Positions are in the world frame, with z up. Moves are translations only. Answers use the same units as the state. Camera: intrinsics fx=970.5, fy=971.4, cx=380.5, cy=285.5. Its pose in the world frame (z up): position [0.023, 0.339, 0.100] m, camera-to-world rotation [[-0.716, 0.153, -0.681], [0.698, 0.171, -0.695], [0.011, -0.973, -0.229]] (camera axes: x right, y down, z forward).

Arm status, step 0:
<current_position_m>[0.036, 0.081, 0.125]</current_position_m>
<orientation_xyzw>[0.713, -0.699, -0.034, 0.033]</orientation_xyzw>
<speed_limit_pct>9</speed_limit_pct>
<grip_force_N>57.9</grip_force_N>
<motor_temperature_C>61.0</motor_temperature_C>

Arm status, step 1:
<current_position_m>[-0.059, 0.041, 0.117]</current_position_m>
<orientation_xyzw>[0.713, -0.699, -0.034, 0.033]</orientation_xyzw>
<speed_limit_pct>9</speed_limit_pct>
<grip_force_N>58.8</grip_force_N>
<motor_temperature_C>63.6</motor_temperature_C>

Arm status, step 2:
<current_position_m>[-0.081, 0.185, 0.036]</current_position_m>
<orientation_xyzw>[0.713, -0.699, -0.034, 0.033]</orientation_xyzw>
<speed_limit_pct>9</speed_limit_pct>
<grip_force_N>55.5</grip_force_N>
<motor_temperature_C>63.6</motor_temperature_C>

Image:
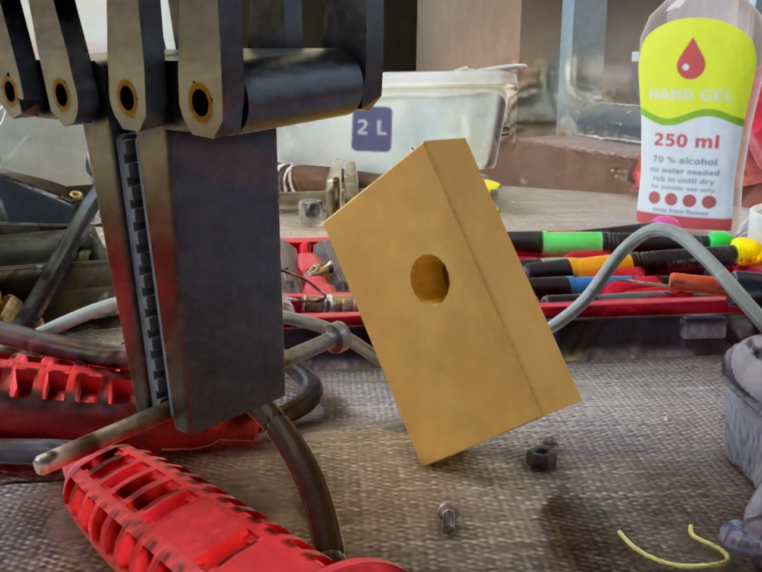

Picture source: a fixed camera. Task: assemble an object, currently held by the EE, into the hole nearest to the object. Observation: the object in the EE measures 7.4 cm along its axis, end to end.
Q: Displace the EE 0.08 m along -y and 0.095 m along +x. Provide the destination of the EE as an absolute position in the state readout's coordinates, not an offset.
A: [0.014, 0.105, 0.036]
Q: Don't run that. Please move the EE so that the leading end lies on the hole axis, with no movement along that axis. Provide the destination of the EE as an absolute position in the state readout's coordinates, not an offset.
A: [-0.081, 0.186, 0.044]
